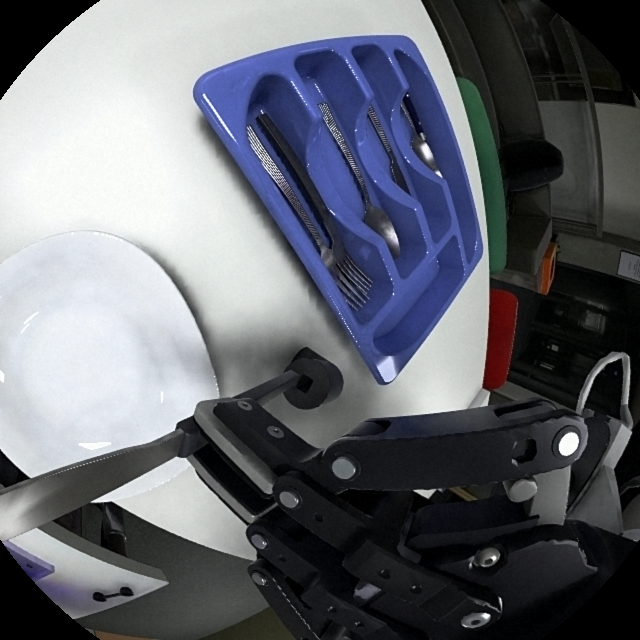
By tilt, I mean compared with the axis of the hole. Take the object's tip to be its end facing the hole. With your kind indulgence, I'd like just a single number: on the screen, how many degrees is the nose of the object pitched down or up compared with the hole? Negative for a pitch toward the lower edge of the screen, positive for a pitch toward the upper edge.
+11.2°

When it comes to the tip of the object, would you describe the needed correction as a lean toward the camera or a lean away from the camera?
Toward

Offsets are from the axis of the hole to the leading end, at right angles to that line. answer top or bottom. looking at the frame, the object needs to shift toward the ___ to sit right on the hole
bottom

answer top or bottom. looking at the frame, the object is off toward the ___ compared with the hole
top

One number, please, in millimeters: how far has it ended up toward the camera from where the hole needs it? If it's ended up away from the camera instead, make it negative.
-1.5 mm
